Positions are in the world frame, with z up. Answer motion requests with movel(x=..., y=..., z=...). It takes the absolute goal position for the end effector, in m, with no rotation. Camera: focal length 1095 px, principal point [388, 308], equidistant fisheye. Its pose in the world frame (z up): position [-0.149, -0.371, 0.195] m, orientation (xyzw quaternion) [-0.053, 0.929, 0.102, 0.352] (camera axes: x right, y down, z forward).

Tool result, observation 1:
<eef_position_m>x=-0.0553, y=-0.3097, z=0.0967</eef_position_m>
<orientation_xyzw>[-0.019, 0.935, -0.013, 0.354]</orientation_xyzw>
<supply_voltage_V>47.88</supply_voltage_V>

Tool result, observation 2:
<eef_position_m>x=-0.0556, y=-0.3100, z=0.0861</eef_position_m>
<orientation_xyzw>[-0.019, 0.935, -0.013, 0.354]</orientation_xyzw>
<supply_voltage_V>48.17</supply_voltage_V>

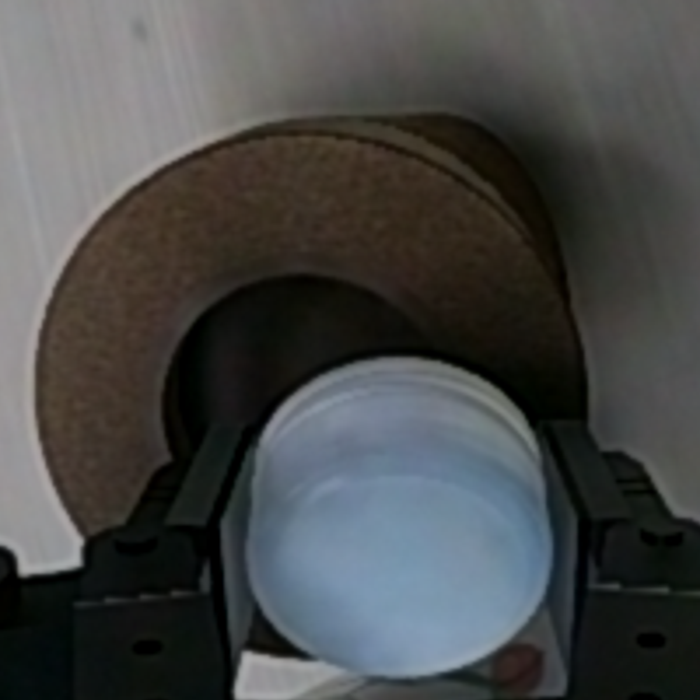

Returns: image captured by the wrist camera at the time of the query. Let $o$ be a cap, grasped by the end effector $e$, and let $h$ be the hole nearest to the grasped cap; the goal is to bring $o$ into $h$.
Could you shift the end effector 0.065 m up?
movel(x=-0.0556, y=-0.3100, z=0.1511)

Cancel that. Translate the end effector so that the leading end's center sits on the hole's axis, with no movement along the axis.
movel(x=-0.0449, y=-0.3162, z=0.0953)

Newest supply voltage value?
48.17 V

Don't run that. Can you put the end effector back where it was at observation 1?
movel(x=-0.0553, y=-0.3097, z=0.0967)
